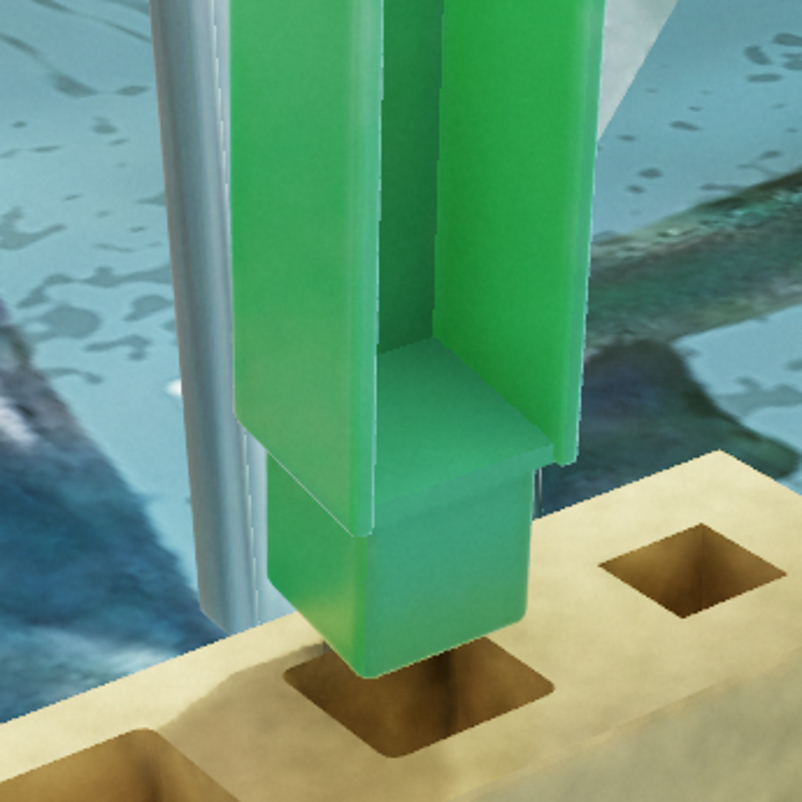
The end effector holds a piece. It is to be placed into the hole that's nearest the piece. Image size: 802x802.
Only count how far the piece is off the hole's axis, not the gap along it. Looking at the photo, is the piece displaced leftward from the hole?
Yes
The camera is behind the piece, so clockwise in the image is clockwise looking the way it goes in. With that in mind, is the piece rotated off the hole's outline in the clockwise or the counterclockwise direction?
It's rotated off in the clockwise direction.
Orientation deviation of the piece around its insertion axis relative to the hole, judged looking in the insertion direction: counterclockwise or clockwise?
clockwise
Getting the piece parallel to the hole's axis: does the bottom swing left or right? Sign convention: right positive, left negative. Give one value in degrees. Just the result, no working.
+4
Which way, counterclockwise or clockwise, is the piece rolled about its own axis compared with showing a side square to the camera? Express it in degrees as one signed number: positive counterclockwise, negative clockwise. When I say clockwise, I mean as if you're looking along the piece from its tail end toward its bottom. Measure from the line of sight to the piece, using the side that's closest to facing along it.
+33
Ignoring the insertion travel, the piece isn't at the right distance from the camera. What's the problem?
It's too far from the camera.
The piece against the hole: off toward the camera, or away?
away
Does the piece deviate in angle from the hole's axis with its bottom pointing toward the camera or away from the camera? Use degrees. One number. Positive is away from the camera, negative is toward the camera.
+8
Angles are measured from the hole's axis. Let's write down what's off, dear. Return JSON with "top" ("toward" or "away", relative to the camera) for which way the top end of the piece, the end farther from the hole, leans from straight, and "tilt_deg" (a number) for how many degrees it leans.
{"top": "toward", "tilt_deg": 8}
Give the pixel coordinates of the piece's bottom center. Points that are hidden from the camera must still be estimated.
(396, 603)
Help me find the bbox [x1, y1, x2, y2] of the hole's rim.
[275, 607, 562, 762]
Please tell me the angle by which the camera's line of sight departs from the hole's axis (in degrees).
58
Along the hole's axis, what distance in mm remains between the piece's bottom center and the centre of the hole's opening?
5.4 mm
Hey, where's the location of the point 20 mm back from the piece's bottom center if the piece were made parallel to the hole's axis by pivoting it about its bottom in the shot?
(384, 392)
